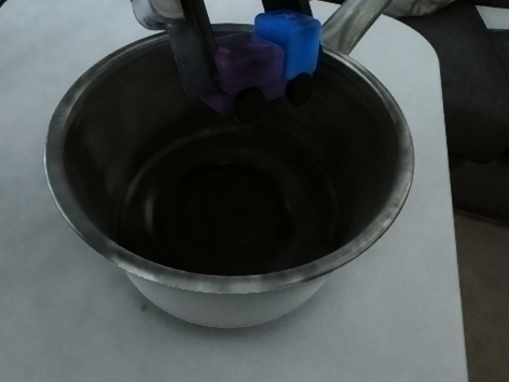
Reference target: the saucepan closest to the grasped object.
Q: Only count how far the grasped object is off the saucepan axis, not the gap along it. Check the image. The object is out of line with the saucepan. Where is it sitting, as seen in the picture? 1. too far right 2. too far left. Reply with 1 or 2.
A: 1
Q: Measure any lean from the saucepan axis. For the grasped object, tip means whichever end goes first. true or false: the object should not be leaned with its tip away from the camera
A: false
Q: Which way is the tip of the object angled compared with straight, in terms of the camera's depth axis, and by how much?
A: Toward the camera, 13.9°
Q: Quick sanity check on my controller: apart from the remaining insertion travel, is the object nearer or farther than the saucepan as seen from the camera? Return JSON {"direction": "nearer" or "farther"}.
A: {"direction": "nearer"}
